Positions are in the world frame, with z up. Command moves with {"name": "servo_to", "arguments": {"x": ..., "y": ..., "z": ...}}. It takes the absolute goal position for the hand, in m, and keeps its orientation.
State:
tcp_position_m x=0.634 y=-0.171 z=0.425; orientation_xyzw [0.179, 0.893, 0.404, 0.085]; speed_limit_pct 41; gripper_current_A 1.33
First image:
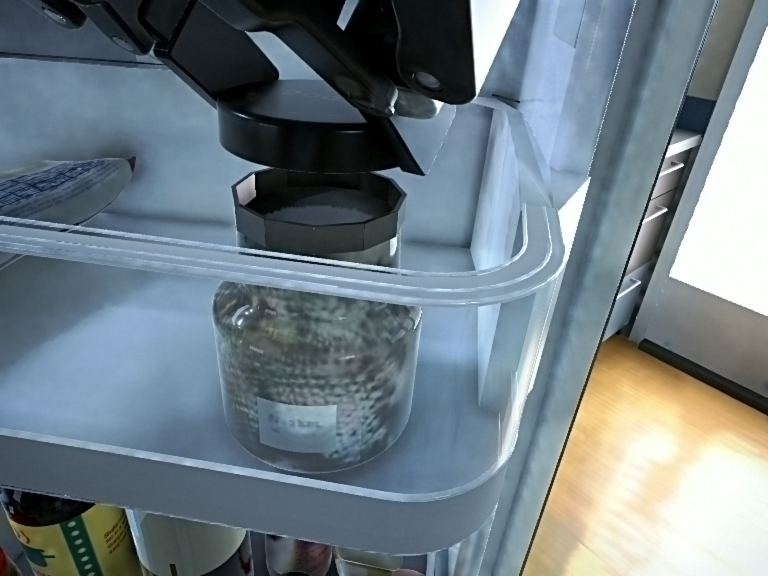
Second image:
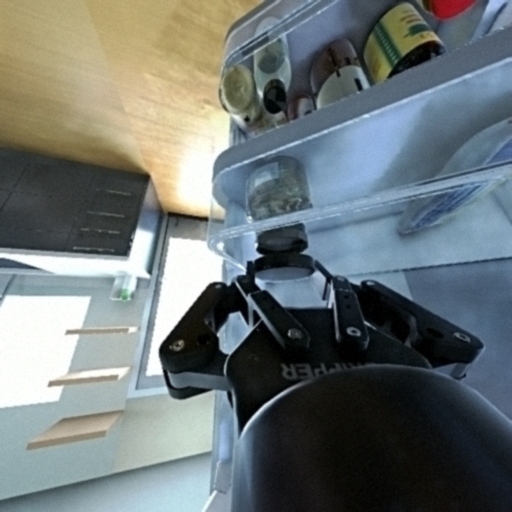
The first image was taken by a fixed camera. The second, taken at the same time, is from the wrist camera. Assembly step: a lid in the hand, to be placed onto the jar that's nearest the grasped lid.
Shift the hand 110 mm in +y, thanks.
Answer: {"name": "servo_to", "arguments": {"x": 0.634, "y": -0.061, "z": 0.425}}
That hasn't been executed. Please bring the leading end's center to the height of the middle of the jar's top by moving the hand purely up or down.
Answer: {"name": "servo_to", "arguments": {"x": 0.634, "y": -0.171, "z": 0.411}}
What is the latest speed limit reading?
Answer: 41%
